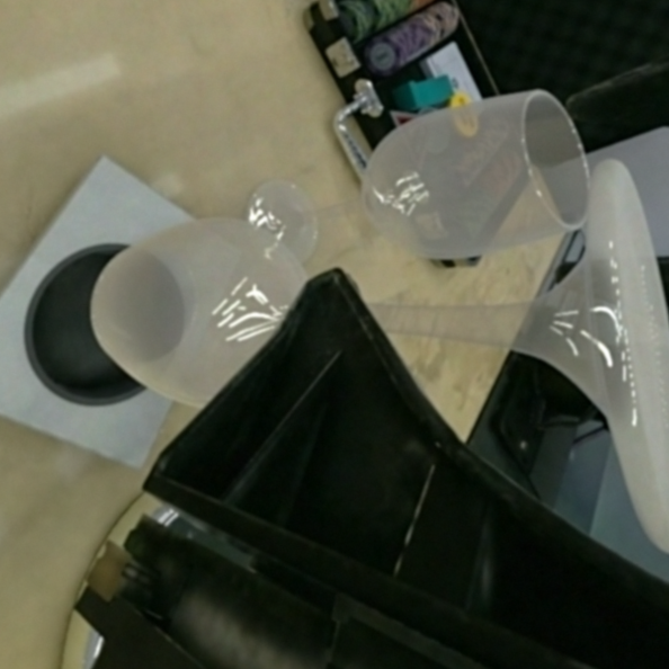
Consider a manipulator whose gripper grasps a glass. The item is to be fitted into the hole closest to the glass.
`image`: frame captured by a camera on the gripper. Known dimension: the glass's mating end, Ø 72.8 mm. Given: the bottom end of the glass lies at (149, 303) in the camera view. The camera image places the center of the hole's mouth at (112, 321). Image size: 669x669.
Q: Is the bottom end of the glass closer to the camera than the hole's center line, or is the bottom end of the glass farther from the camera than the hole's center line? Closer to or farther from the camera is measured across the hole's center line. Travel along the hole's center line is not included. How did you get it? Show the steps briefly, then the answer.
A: Leading end at (149, 303), hole at (112, 321)
Gap along the axis ≈ 9.3 mm
Pushed straight in, it lands at (143, 303)
Its miss has a component of 27.9 px farther from the camera
Scale that way ≈ 1.87 px/mm
Offset = 27.9 / 1.87 = 14.9 mm
Answer: Farther
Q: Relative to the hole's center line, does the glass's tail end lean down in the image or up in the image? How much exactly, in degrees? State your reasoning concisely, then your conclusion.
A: Leading end at (149, 303)
50 mm back along its center line: (206, 306)
If it were straight, that would be at (190, 304)
The difference has a component of 1.0 px down in the image
At about 2.38 px/mm, that's 1.0 / 2.38 = 0.4 mm
Its tail end leans asin(0.4 / 50) = 0° that way
Answer: 0°
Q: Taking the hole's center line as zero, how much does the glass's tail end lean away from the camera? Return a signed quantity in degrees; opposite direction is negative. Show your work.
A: Leading end at (149, 303)
50 mm back along its center line: (206, 306)
If it were straight, that would be at (190, 304)
The difference has a component of 16.8 px farther from the camera
At about 2.07 px/mm, that's 16.8 / 2.07 = 8.1 mm
Its tail end leans asin(8.1 / 50) = 9° that way, so its leading end points closer to the camera
Answer: +9
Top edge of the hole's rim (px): (123, 250)
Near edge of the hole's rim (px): (33, 316)
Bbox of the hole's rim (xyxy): [32, 249, 178, 398]
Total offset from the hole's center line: 18.1 mm
